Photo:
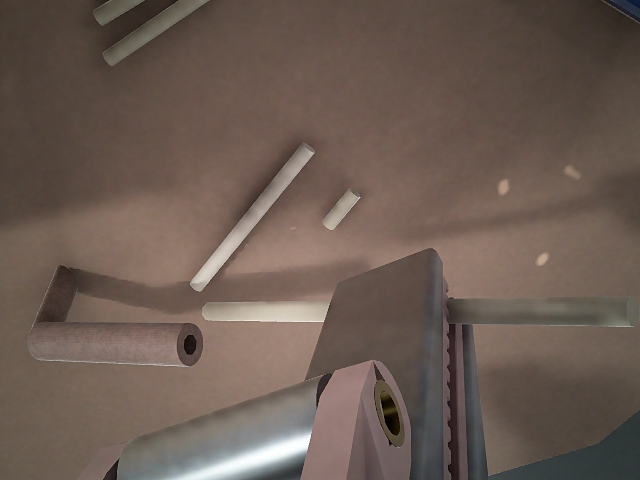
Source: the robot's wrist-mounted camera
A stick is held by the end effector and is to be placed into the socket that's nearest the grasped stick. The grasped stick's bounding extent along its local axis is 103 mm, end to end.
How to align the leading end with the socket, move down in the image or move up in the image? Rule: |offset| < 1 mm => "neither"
down
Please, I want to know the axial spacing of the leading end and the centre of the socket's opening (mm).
10 mm
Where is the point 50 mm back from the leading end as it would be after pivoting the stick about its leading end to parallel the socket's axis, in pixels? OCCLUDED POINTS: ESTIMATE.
x=400, y=311
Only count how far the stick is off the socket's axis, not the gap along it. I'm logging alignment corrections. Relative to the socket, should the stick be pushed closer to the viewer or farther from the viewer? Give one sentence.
It should be pushed farther from the viewer.
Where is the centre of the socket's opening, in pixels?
x=190, y=344
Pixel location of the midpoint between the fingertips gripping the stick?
x=402, y=312
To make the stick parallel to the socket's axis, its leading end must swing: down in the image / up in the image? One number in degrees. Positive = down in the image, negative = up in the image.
0.6
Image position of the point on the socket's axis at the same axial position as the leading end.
x=222, y=345
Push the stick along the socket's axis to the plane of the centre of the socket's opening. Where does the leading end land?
x=177, y=311
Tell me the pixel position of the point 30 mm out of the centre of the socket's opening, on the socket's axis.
x=291, y=347
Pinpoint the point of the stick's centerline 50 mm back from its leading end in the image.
x=359, y=311
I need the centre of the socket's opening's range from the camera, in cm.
19.1 cm
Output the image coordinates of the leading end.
x=209, y=311
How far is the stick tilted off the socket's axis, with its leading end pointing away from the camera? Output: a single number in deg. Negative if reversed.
17.7
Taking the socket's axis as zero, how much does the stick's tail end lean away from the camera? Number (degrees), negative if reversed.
-17.7
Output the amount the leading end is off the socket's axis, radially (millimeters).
10 mm
